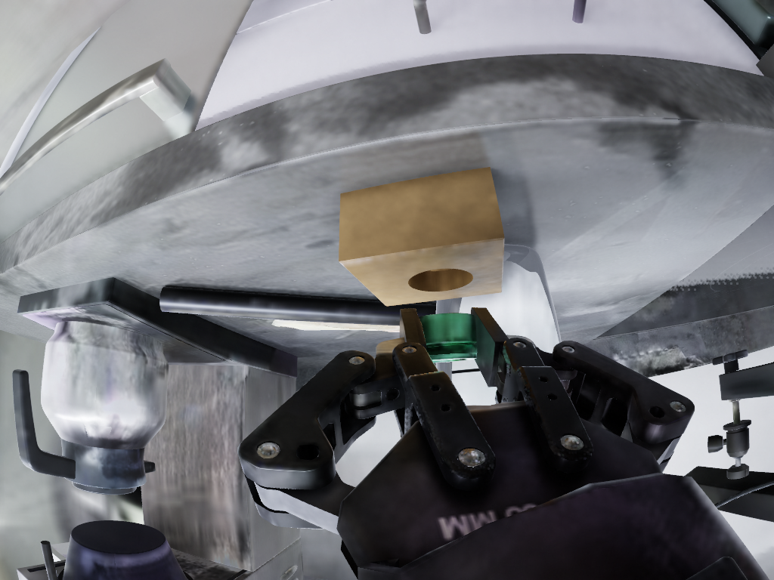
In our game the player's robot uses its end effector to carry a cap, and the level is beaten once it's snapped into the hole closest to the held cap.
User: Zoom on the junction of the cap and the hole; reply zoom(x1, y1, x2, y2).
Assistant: zoom(360, 220, 510, 370)
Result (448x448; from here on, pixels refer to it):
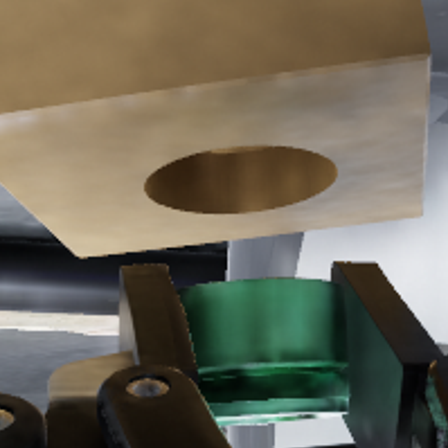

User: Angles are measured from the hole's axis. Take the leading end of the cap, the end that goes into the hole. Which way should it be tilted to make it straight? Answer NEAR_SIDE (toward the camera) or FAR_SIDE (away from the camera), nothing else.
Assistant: FAR_SIDE

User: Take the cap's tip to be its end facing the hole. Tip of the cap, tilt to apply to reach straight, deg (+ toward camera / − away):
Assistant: -4°

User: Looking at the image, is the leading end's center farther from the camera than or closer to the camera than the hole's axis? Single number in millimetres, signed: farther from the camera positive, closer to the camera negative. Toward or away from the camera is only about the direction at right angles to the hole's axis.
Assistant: -5

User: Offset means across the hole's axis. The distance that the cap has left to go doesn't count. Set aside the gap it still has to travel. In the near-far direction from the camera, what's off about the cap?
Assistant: It's too near the camera.

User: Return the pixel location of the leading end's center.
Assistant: (249, 294)

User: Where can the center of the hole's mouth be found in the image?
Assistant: (241, 182)

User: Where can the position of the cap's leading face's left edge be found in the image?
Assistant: (154, 301)

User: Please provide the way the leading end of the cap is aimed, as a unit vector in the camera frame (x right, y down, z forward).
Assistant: [-0.03, -0.97, 0.25]

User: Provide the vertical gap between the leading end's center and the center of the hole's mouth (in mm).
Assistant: 21 mm

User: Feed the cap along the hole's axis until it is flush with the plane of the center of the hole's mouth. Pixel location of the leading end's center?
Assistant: (239, 172)
